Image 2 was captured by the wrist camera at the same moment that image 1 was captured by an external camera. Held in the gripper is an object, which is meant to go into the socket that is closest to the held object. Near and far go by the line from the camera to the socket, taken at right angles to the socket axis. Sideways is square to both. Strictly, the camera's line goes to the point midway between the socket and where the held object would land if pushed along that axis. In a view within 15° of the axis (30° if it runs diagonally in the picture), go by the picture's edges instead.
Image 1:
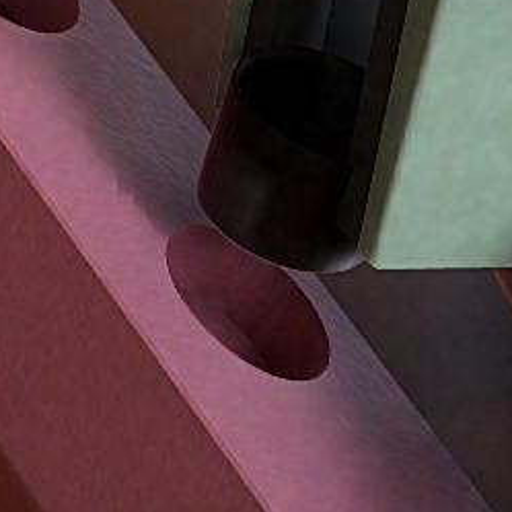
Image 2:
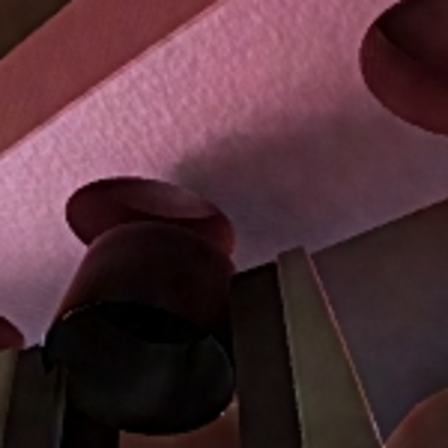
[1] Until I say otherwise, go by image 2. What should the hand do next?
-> Swing the object's tail end 16° away from the camera, pivoting on its leading end. Shift the object 3.8 mm left and 3.7 mm away from the camera. Then guide it straight in.
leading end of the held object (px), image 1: x=280, y=221
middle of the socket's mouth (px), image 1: x=248, y=301
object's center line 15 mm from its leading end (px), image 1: x=320, y=132
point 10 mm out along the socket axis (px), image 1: x=293, y=254
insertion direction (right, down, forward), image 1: [-0.57, 0.66, 0.49]
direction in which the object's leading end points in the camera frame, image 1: [-0.32, 0.79, 0.53]
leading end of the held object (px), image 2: x=162, y=279
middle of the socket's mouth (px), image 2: x=149, y=228
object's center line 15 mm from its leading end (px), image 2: x=144, y=349
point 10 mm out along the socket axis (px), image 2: x=137, y=281
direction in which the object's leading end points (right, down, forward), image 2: [0.16, -0.75, 0.64]
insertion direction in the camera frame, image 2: [0.18, -0.90, 0.40]
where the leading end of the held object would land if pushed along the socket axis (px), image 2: x=175, y=221
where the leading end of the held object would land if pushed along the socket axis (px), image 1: x=232, y=272
